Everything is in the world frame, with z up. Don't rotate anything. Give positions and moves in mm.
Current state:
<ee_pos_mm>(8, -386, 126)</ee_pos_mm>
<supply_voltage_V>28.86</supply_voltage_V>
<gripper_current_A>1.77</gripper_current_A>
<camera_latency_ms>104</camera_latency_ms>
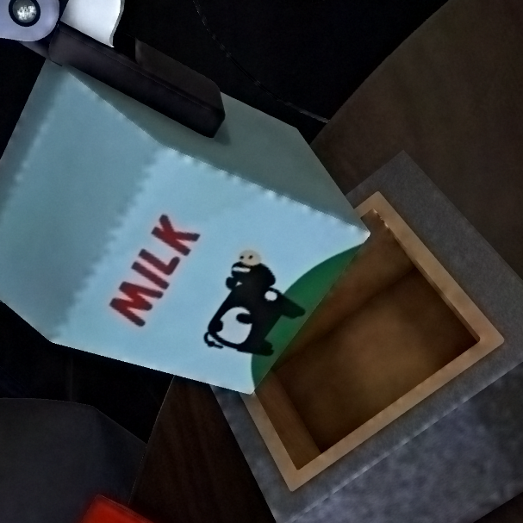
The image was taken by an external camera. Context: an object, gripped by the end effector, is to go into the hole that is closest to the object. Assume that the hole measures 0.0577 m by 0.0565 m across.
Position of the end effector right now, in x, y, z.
(8, -386, 126)
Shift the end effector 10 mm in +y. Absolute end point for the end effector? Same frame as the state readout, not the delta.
(8, -376, 126)
